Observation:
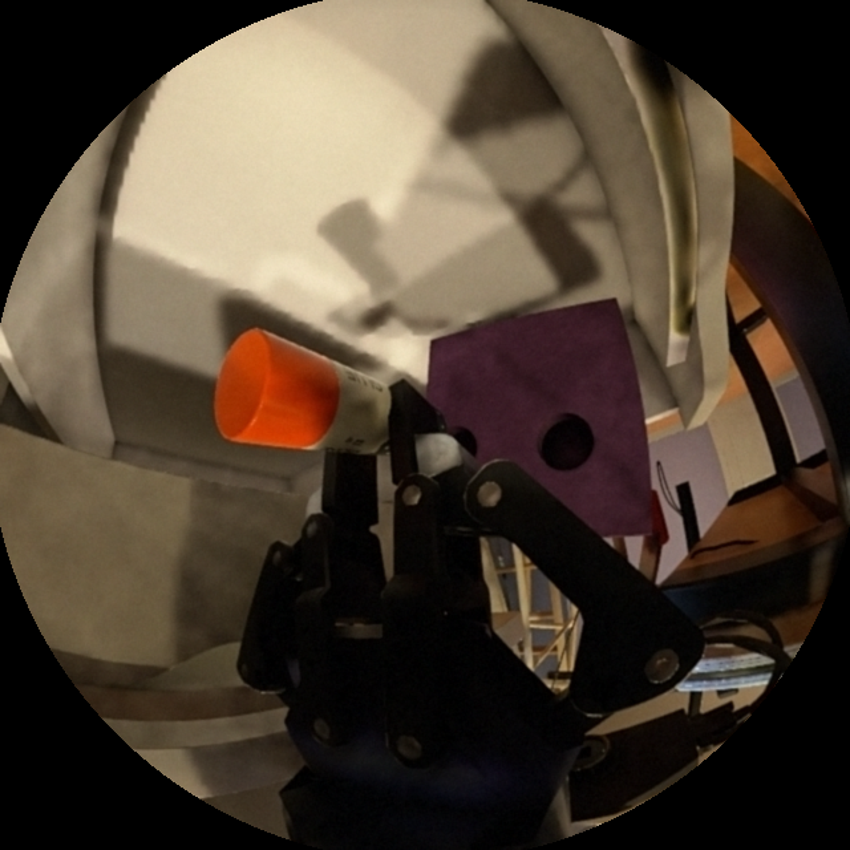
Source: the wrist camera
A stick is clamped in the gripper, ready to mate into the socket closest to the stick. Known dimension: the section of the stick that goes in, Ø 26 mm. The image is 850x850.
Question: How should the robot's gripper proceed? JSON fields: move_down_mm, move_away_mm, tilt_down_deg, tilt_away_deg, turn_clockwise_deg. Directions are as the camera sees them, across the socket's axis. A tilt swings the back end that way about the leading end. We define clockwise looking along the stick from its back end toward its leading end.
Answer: {"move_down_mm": 2.4, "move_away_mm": -5.0, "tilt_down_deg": -5, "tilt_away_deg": 10, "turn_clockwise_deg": 0}
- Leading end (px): (422, 431)
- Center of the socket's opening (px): (453, 450)
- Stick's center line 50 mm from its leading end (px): (354, 414)
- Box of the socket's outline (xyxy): [431, 425, 476, 475]
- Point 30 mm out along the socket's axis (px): (422, 436)
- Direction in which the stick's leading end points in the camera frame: [0.44, 0.13, 0.89]
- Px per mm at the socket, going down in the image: 1.9
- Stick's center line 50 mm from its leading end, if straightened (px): (343, 394)
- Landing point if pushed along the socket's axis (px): (447, 443)
